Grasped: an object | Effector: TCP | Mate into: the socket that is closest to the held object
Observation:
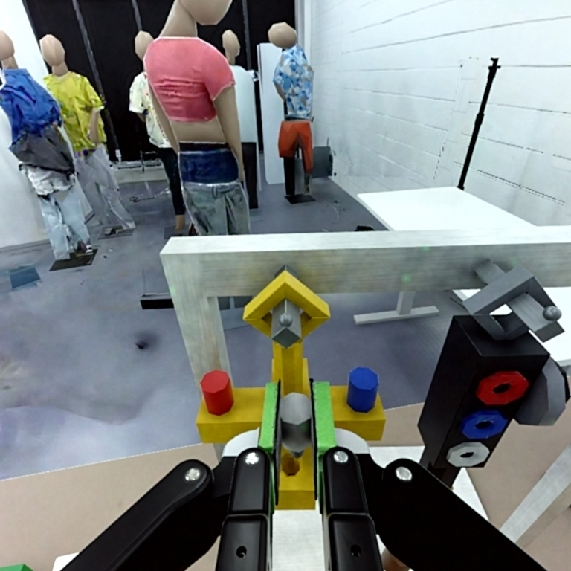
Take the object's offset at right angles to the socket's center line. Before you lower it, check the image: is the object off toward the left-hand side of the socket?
No
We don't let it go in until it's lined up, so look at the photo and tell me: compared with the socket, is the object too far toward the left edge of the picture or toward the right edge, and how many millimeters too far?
Toward the right edge, 3 mm
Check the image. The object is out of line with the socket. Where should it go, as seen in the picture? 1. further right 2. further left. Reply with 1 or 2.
2
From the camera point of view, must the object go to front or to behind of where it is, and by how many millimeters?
To front, 3 mm
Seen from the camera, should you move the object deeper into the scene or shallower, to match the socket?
Shallower
